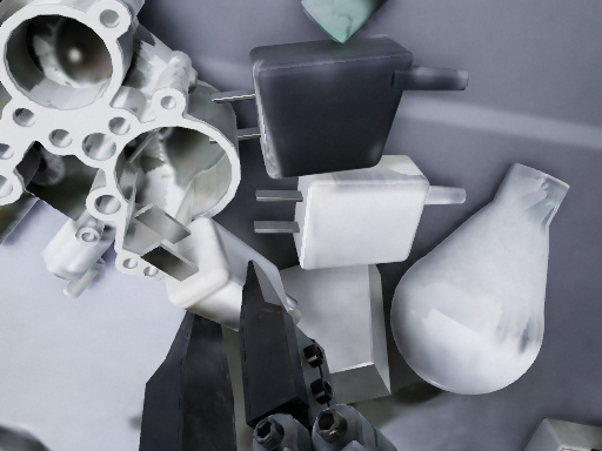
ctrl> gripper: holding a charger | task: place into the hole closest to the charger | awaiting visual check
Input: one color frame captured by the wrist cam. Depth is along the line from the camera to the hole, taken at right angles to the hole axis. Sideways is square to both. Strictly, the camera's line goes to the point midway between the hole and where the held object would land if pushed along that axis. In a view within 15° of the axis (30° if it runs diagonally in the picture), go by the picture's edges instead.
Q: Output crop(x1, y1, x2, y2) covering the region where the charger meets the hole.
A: crop(230, 250, 350, 370)
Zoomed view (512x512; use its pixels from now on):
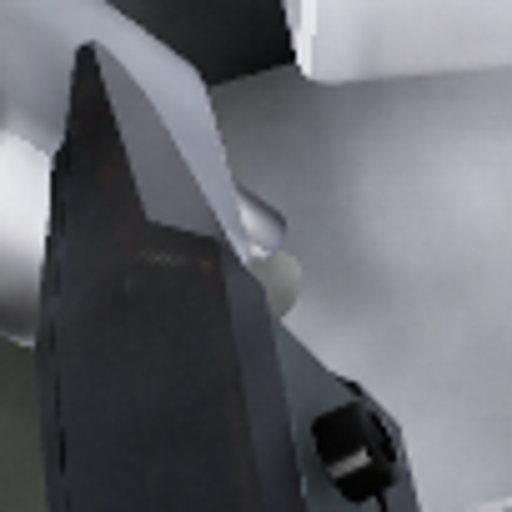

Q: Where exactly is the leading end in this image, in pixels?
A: (265, 234)

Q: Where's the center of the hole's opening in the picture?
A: (247, 295)

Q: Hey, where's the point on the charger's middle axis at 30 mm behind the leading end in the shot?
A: (89, 117)

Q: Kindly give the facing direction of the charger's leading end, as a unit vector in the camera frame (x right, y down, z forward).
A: [0.43, 0.42, 0.80]

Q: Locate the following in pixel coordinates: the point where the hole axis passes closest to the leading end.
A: (235, 278)

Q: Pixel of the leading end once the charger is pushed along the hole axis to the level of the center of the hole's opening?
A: (276, 252)

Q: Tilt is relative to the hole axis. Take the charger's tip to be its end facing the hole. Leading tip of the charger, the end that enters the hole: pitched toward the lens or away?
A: Away

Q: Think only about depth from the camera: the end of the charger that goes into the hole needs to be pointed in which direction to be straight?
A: Toward the camera

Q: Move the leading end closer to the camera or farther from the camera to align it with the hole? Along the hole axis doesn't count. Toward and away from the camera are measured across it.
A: Closer
